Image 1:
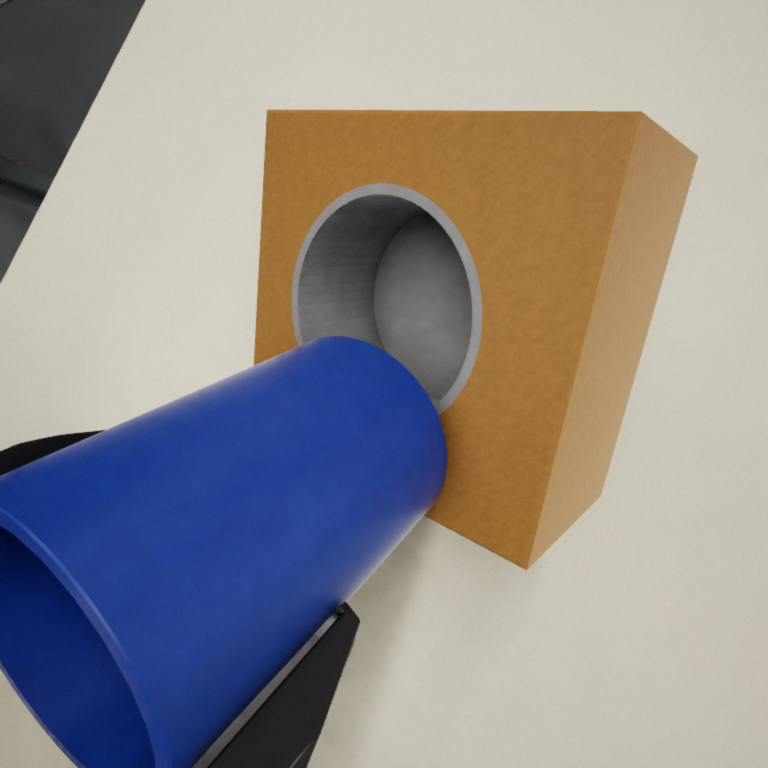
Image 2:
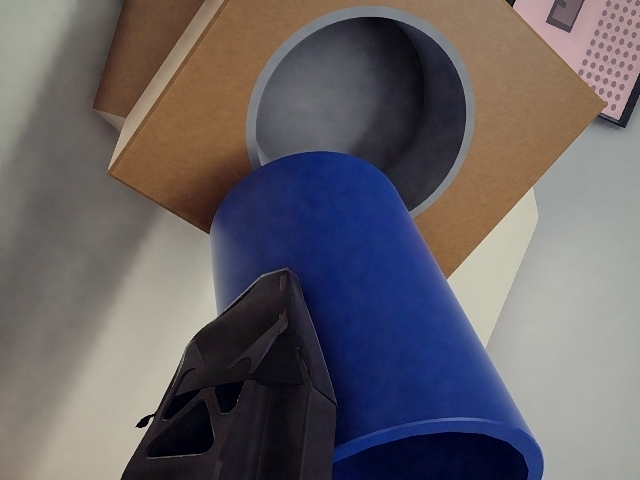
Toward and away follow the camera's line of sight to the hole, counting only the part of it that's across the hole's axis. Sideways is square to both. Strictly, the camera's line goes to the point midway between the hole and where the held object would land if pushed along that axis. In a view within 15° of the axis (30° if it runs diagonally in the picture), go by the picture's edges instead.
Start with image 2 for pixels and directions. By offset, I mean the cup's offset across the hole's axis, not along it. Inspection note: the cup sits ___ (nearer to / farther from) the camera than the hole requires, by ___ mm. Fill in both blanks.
Farther from, 15 mm
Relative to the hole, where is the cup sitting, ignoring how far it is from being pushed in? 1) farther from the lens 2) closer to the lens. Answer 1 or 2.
1
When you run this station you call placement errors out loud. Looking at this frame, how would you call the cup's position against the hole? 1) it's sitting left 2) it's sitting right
1
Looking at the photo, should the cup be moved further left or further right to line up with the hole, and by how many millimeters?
Further right, 25 mm
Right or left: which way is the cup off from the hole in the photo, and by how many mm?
Left, 25 mm
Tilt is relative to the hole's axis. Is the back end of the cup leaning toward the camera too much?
No
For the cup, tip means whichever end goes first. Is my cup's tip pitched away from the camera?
No.
